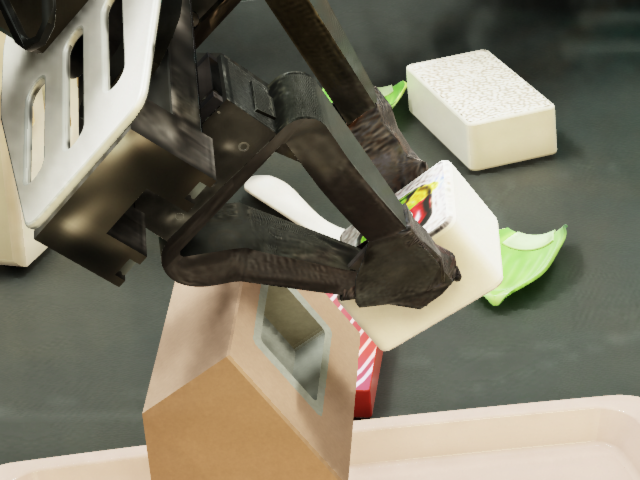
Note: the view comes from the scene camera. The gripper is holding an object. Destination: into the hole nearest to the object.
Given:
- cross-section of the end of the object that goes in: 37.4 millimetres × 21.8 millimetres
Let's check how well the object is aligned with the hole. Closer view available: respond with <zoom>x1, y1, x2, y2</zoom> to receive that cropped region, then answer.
<zoom>170, 170, 480, 480</zoom>
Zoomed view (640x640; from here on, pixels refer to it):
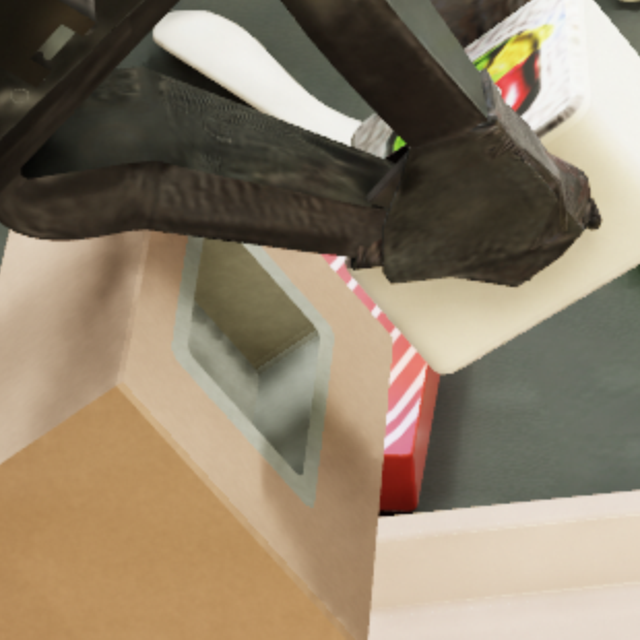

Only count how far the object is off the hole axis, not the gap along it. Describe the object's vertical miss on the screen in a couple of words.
Too far down

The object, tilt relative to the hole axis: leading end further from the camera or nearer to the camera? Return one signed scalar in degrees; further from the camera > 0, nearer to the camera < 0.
0

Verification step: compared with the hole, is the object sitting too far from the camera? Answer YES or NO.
NO

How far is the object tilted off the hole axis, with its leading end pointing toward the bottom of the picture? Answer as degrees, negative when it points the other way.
-1

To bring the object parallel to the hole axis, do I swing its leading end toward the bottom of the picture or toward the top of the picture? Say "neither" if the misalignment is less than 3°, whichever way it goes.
neither

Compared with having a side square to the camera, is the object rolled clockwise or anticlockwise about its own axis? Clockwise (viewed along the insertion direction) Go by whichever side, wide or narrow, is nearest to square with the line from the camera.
anticlockwise

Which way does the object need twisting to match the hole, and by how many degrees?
Clockwise, 2°

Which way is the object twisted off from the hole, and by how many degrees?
Counterclockwise, 2°

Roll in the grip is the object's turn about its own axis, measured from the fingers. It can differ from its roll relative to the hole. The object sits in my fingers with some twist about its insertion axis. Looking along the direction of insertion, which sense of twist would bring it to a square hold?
Counterclockwise

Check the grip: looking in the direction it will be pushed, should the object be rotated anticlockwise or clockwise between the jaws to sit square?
It should be rotated anticlockwise between the jaws.

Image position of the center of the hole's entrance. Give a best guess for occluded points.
(255, 340)

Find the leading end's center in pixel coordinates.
(391, 256)

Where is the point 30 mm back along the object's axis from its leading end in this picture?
(581, 133)

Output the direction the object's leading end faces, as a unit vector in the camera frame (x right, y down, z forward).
[-0.79, 0.52, 0.31]

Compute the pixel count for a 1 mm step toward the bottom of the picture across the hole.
7.7

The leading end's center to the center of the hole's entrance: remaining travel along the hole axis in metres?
0.0232 m

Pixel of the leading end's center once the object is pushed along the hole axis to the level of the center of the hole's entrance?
(250, 351)

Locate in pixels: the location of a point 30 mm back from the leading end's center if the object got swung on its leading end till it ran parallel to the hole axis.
(579, 130)
